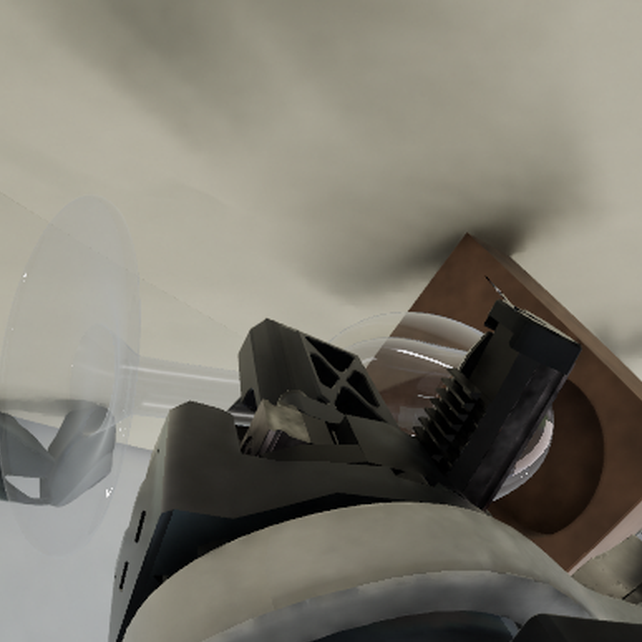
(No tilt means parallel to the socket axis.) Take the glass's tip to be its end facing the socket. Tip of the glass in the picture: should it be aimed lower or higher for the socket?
lower
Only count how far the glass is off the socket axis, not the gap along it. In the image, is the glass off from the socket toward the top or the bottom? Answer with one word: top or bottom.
top
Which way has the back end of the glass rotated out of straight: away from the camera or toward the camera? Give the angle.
Toward the camera, 6°
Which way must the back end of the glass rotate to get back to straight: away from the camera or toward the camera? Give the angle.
Away from the camera, 6°
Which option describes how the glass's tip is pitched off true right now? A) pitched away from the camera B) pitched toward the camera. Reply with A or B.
A
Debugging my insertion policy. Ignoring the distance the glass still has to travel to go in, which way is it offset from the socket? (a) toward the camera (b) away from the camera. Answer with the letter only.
b
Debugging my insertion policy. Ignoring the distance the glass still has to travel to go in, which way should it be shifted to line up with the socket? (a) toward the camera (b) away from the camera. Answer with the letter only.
a
